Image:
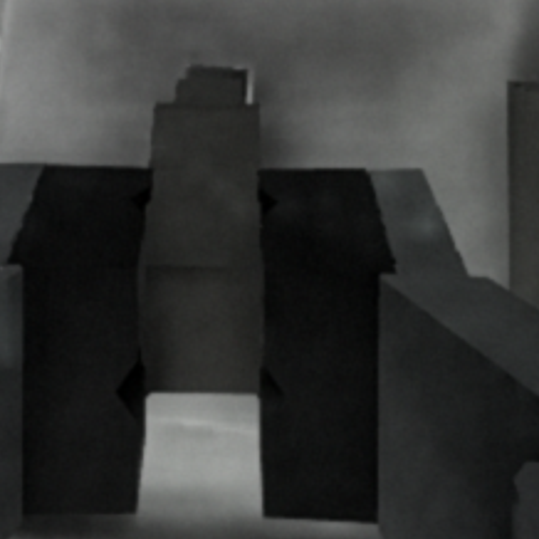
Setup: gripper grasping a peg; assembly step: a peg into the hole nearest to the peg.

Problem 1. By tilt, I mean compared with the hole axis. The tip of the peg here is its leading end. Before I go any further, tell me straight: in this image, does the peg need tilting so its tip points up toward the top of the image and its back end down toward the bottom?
No
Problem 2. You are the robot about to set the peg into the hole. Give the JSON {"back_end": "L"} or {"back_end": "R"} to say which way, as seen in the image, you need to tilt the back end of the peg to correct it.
{"back_end": "R"}
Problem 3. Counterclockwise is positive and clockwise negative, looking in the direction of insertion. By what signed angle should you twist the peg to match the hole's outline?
-4°
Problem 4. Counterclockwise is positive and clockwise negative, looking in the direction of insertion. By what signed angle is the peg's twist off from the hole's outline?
+4°
